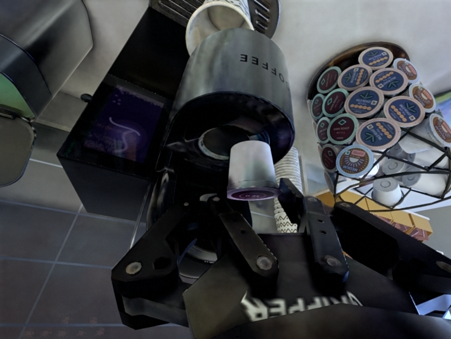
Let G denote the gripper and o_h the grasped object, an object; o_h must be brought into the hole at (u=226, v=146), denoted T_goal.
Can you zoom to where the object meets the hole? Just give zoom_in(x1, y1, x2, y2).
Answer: zoom_in(110, 30, 320, 240)
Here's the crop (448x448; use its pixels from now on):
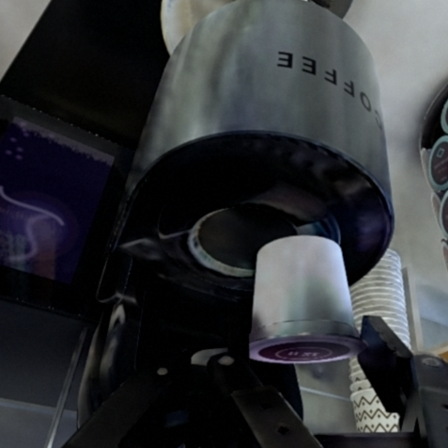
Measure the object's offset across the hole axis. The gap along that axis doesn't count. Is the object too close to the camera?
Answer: Yes.
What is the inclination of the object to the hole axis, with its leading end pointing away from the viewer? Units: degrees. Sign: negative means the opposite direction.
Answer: -9.3
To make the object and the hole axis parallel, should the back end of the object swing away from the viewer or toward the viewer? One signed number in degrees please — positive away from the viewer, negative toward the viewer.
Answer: -9.3
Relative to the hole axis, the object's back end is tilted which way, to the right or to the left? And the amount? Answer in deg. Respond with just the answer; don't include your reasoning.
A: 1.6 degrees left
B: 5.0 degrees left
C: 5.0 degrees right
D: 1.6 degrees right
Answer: C
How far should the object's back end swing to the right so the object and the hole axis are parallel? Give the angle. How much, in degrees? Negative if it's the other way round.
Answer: -5.0
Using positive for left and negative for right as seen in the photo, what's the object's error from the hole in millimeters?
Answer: -23.5 mm
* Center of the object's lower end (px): (298, 254)
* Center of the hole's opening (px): (247, 247)
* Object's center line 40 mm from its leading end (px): (303, 342)
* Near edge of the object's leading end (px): (303, 233)
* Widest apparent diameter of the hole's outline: 116 px
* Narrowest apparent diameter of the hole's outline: 69 px
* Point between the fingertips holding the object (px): (301, 334)
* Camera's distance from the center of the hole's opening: 19.3 cm
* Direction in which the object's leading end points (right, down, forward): [-0.01, -0.94, 0.34]
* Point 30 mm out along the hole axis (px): (241, 303)
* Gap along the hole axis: 7.2 mm
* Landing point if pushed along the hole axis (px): (298, 241)
